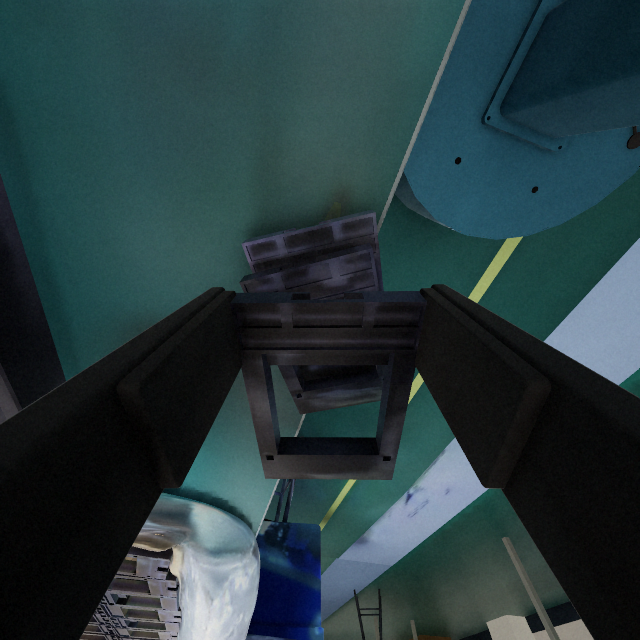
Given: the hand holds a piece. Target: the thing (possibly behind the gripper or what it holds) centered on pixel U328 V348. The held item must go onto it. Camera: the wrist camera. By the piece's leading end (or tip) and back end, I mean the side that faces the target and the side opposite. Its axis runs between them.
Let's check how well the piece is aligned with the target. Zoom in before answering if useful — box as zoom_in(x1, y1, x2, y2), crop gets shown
zoom_in(110, 220, 490, 600)
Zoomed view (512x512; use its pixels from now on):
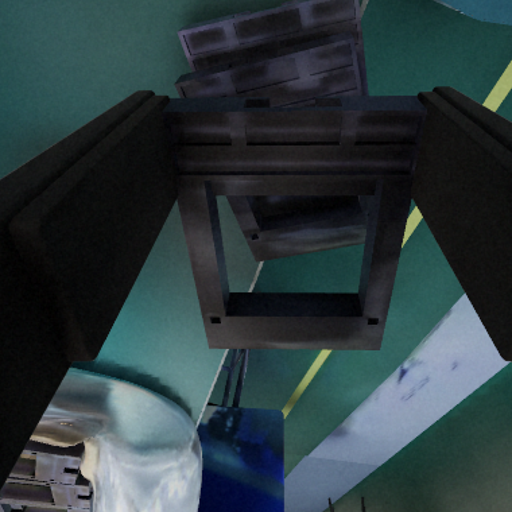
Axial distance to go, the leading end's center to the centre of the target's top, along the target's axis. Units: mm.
27 mm
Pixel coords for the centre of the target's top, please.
(295, 172)
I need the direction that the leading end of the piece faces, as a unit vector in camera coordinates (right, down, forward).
[0.02, -0.48, 0.88]
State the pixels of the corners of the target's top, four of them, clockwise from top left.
(173, 83), (355, 36), (386, 240), (255, 262)
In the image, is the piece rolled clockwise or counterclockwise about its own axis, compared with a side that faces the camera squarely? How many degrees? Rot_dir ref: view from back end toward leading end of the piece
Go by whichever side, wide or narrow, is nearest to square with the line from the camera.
0°
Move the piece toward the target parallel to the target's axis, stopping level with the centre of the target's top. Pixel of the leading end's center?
(292, 173)
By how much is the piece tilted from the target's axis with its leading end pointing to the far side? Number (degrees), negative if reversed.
2
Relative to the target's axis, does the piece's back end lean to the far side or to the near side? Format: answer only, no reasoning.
Near side
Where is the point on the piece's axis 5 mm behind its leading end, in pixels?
(293, 249)
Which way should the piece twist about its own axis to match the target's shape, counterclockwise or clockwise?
Counterclockwise
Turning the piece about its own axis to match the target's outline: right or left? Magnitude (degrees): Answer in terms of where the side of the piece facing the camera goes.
Left, 14°
